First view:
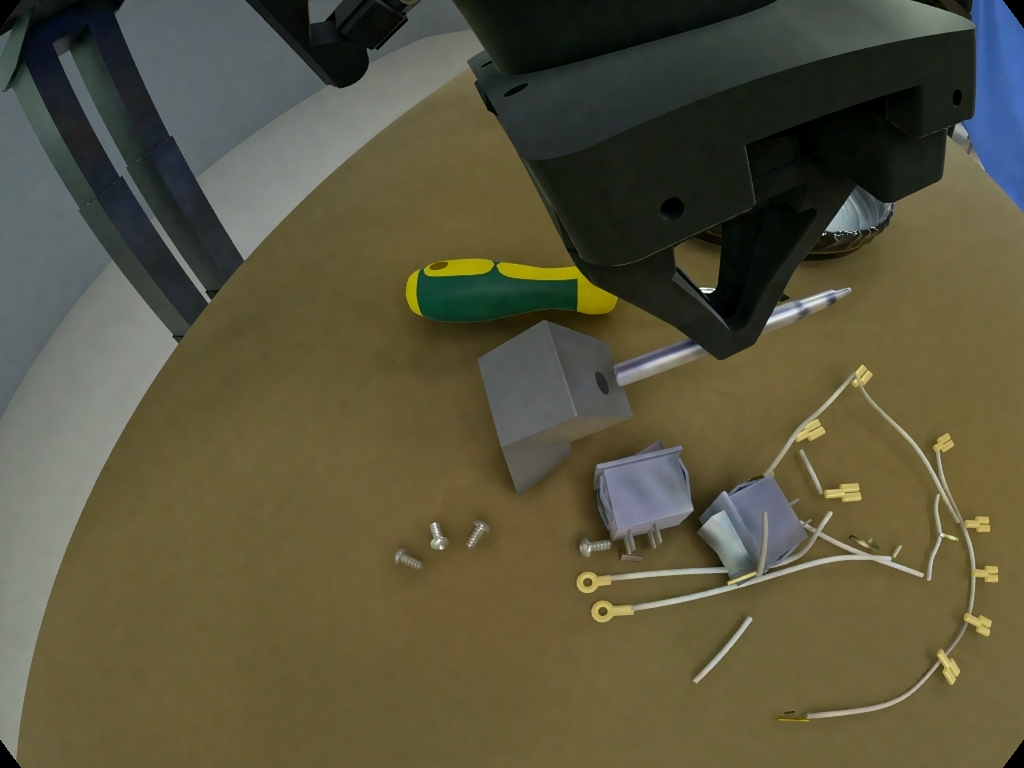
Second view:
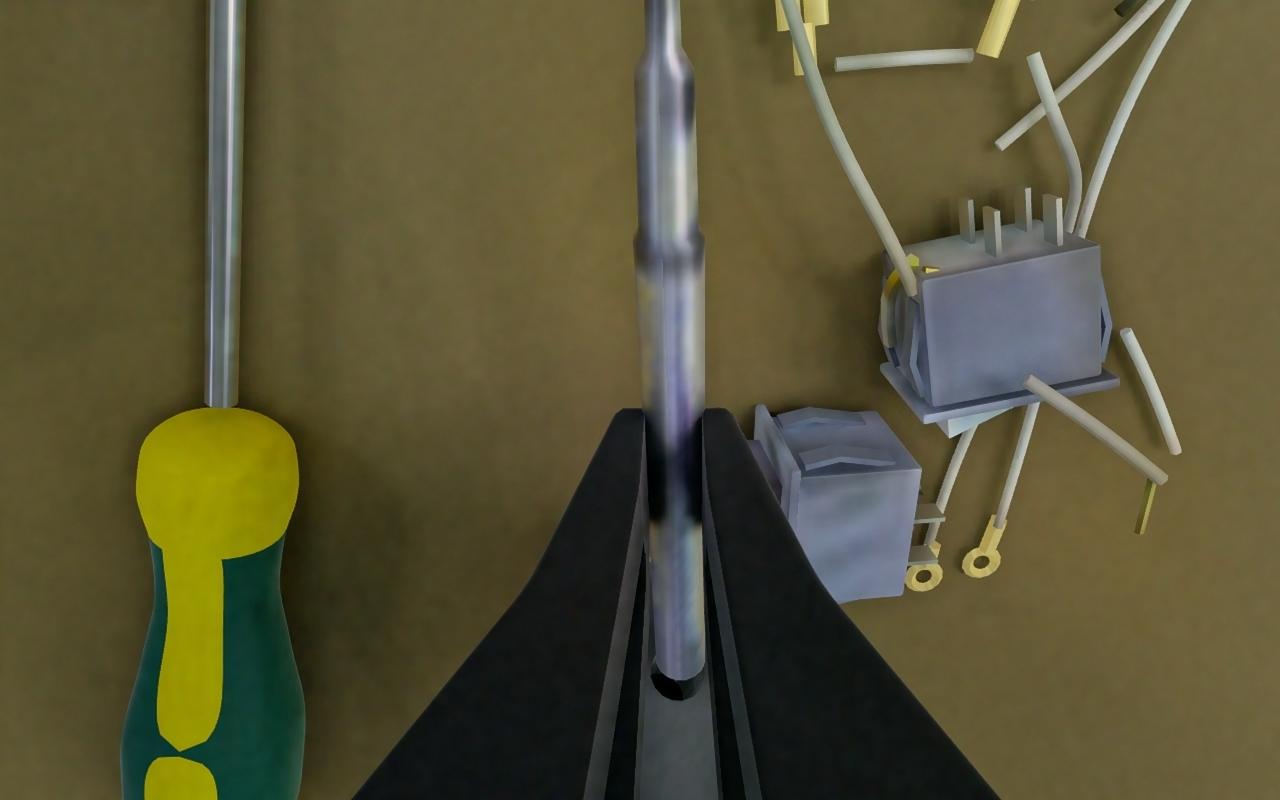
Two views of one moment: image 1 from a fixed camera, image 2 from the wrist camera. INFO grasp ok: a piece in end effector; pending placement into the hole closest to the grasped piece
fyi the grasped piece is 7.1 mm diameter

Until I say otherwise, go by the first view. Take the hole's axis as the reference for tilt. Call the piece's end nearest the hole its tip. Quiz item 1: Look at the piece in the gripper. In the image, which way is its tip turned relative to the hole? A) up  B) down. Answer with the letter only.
A
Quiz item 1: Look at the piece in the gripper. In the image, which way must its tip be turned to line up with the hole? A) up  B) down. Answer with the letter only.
B
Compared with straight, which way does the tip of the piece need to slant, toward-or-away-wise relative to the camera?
Away from the camera
